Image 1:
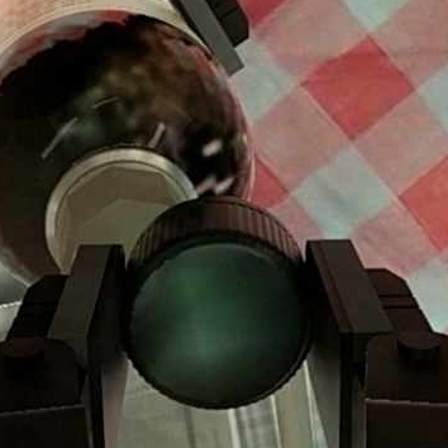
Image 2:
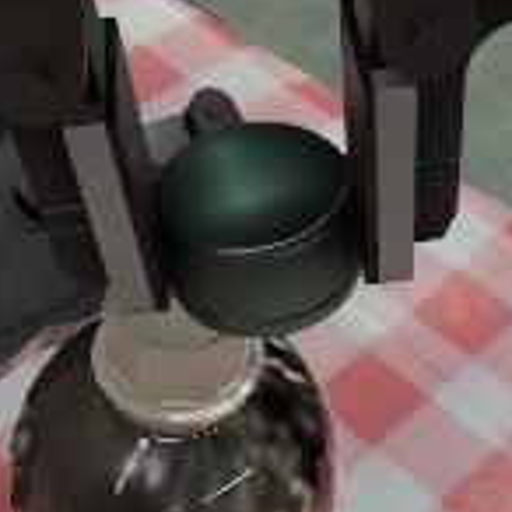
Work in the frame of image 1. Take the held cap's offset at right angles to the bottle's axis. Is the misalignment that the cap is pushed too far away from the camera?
Yes
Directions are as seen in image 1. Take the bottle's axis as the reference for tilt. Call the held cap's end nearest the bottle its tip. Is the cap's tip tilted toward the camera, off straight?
No.
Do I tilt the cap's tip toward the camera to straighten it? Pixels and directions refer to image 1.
Yes.
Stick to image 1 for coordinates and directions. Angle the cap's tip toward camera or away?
toward
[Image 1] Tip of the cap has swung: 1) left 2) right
2
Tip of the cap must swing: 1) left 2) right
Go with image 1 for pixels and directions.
1
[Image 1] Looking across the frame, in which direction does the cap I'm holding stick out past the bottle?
To the right.
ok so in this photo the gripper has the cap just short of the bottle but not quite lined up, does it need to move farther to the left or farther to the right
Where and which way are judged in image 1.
farther to the left
